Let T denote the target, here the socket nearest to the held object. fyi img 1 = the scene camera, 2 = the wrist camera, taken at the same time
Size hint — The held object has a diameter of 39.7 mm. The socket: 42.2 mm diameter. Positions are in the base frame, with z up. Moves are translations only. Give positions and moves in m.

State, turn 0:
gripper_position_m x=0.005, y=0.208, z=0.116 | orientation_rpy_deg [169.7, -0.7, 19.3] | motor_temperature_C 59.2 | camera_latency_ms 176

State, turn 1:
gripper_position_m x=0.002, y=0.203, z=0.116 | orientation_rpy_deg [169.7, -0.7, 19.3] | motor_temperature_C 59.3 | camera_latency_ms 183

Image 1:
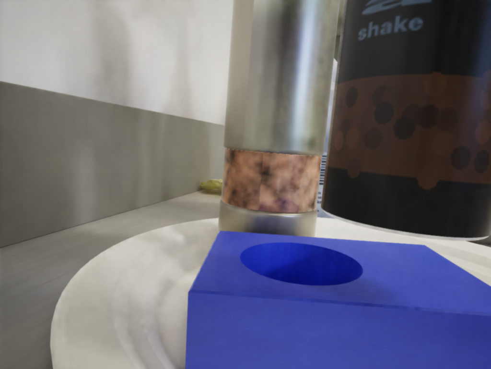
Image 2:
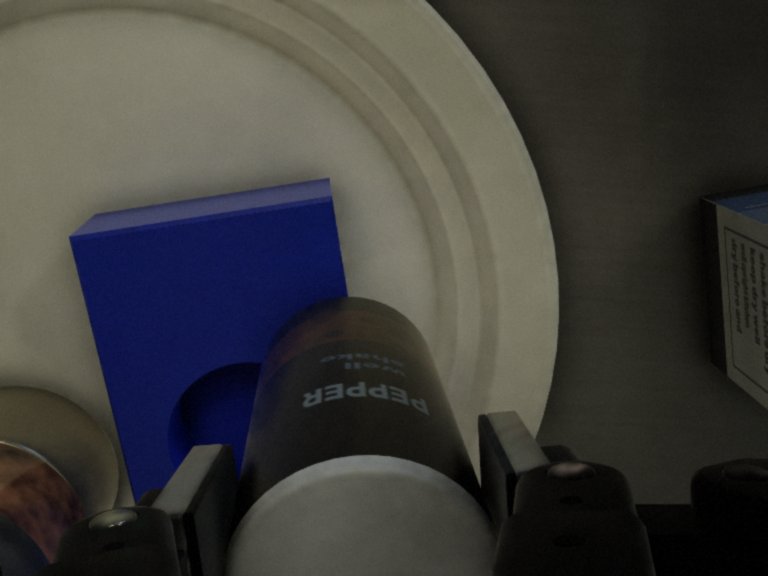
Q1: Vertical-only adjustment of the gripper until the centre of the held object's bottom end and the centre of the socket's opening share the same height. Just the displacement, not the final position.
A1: x=0.000, y=0.000, z=-0.022
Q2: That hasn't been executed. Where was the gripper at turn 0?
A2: x=0.005, y=0.208, z=0.116
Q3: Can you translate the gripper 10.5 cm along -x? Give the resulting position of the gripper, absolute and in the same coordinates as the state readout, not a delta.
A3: x=-0.103, y=0.203, z=0.116
